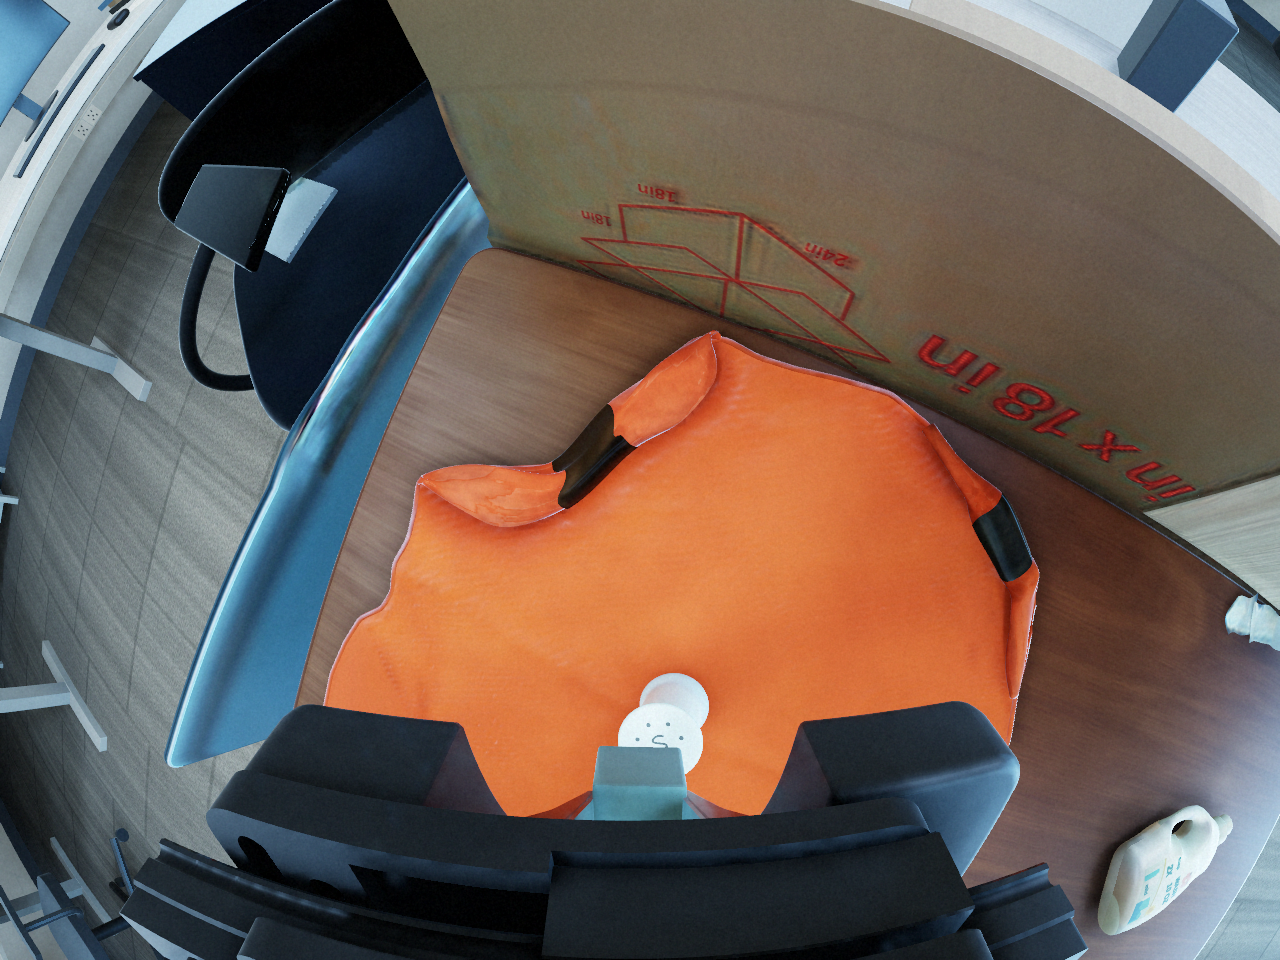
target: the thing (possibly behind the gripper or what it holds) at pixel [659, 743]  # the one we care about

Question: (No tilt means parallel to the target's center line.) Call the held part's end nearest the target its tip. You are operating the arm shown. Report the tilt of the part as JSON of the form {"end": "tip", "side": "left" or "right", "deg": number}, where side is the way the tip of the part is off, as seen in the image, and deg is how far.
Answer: {"end": "tip", "side": "left", "deg": 11}

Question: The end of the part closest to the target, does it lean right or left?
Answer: It leans left.

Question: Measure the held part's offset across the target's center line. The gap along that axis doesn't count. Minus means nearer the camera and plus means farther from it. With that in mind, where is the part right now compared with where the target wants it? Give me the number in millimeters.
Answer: +2.6 mm

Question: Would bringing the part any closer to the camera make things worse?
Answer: No

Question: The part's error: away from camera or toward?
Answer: Away from the camera.

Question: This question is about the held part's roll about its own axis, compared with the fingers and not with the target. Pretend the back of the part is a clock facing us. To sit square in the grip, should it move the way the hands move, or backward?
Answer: It should move backward, 2°.

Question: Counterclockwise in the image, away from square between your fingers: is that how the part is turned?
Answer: No

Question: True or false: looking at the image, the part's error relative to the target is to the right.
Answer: False

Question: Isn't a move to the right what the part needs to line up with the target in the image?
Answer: Yes

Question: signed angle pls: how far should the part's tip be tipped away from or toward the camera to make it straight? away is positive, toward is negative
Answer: +5°

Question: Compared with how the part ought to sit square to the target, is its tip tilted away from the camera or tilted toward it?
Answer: Toward it
